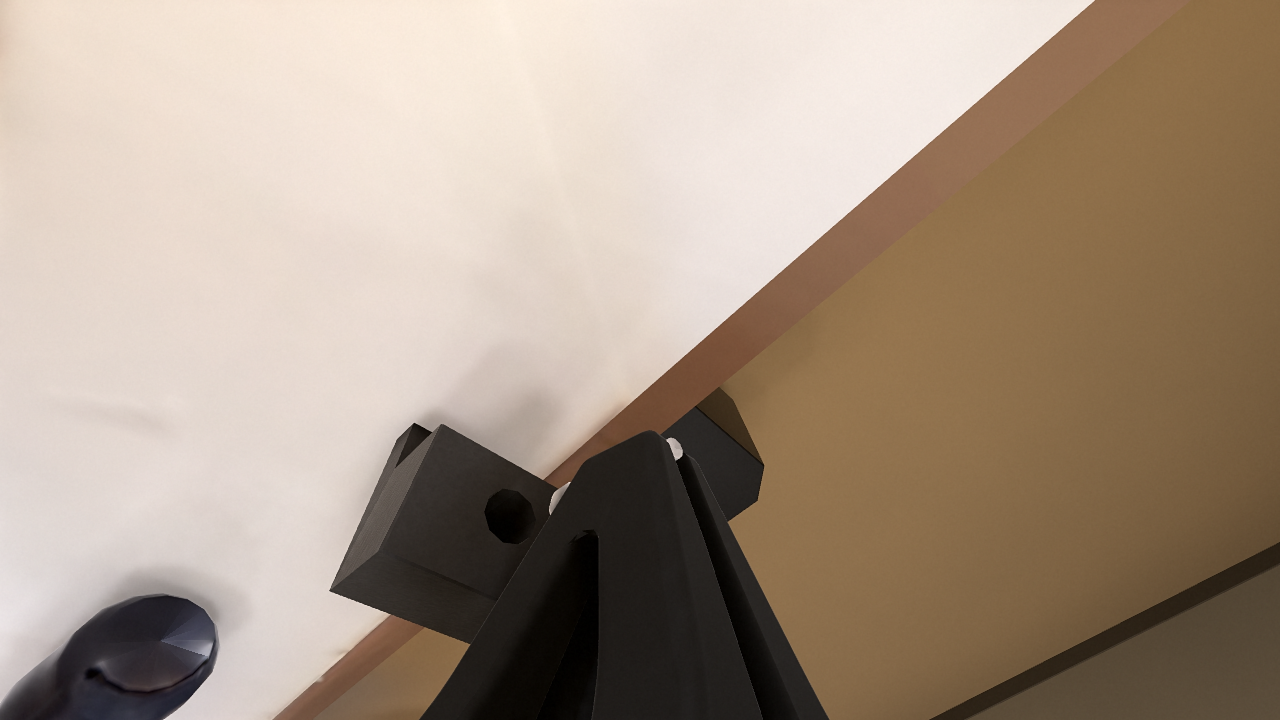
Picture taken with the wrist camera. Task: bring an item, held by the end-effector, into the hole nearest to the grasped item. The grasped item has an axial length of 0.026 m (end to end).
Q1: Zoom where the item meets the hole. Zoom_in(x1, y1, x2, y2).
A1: zoom_in(390, 450, 610, 670)
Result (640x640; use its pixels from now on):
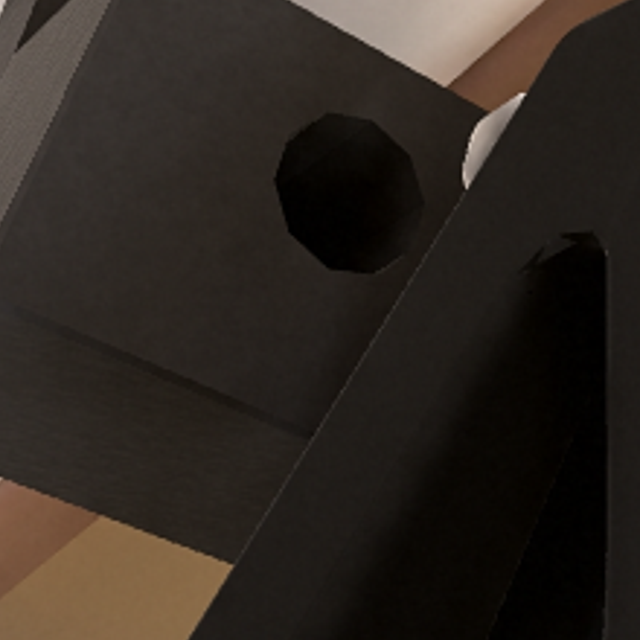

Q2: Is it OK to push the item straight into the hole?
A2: Not yet. Swing the item's tail end 2° away from the viewer, pivoting on its leading end. Move the item 4.0 mm toward the top of the picture and 5.6 mm away from the viewer. Then guide it straight in.

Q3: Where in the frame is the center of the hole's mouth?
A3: (352, 191)

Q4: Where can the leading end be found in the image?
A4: (491, 181)

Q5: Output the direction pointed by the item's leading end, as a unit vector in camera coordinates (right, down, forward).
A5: [-0.67, 0.50, 0.55]

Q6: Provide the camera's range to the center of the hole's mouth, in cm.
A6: 10.6 cm

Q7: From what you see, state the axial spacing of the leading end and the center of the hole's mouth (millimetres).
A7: 18.1 mm

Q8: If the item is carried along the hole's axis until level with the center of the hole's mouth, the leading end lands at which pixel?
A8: (320, 288)

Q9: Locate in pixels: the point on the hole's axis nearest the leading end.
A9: (516, 81)
